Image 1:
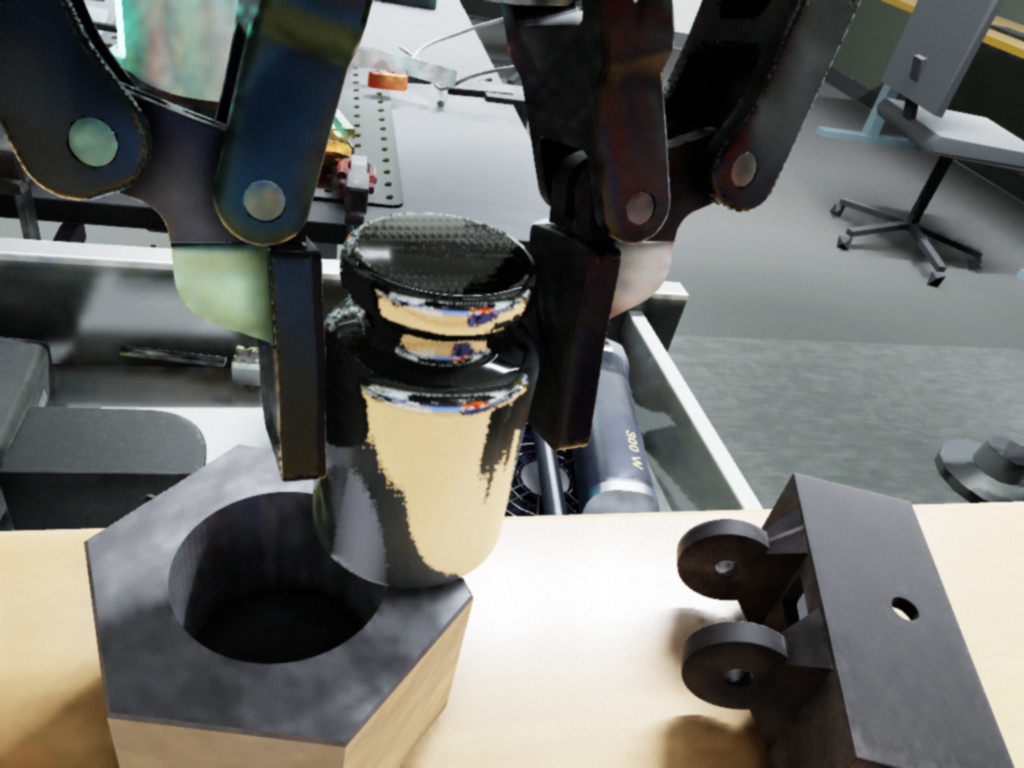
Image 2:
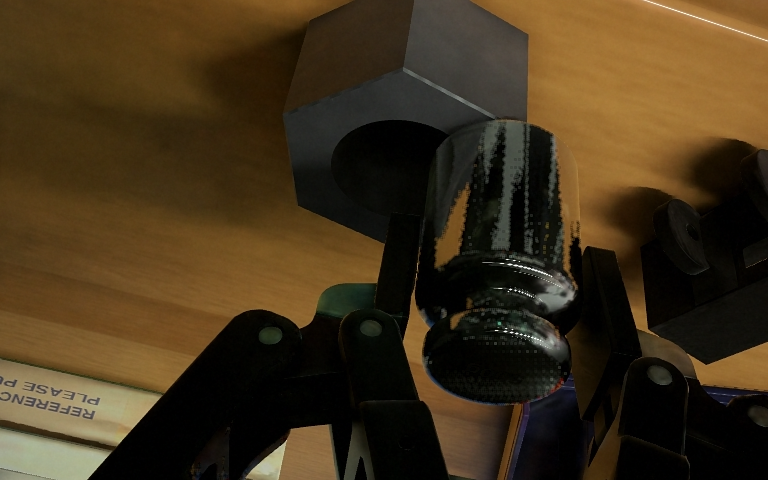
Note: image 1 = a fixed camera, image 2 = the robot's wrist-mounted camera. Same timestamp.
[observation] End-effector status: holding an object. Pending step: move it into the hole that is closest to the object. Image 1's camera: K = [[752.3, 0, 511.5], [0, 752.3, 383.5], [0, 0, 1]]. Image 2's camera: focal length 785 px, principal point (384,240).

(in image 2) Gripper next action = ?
Shift the object 26 mm left and 4 mm farther from the camera. Then guide it straight in.
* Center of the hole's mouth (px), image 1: (283,568)
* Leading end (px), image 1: (408,515)
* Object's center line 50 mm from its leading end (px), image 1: (437,303)
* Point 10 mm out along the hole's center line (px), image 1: (283,532)
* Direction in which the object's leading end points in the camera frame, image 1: [-0.17, 0.80, 0.57]
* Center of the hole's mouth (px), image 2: (402,173)
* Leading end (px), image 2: (502,172)
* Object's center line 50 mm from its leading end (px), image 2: (496,334)
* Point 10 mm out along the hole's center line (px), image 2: (398,201)
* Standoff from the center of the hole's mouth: 1 mm
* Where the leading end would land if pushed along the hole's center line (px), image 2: (502,170)
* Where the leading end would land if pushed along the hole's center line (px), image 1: (408,517)
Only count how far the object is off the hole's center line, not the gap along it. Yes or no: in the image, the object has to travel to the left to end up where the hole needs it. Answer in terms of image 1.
Yes
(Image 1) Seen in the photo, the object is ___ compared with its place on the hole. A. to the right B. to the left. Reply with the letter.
A
